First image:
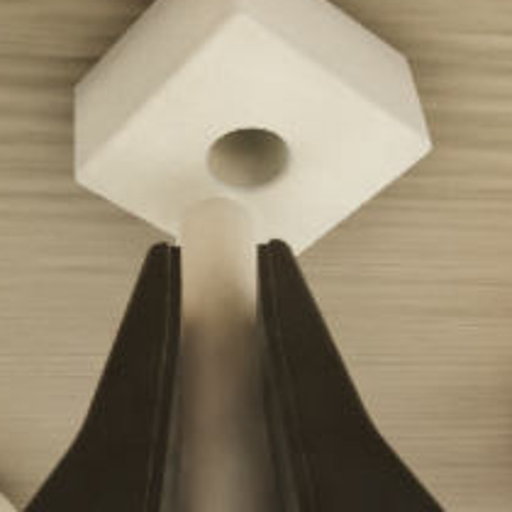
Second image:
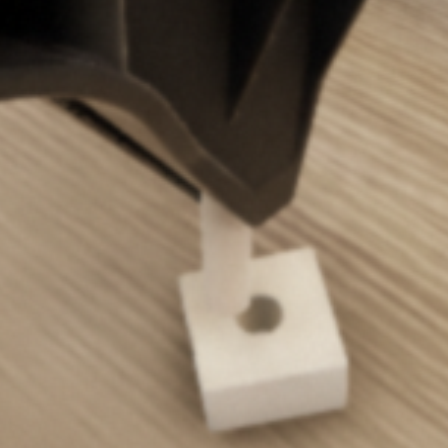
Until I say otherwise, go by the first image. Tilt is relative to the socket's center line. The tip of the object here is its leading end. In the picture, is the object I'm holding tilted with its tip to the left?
No
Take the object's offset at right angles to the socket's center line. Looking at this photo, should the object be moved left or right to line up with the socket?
It should be moved right.
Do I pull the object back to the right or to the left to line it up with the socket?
right
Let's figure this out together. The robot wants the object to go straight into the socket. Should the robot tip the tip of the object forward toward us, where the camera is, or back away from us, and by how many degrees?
Forward toward us, 12.4 degrees.
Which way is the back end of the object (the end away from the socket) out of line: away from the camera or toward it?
Toward it
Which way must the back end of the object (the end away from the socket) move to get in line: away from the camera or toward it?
Away from the camera
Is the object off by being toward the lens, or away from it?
Away from the lens, 4.1 mm.
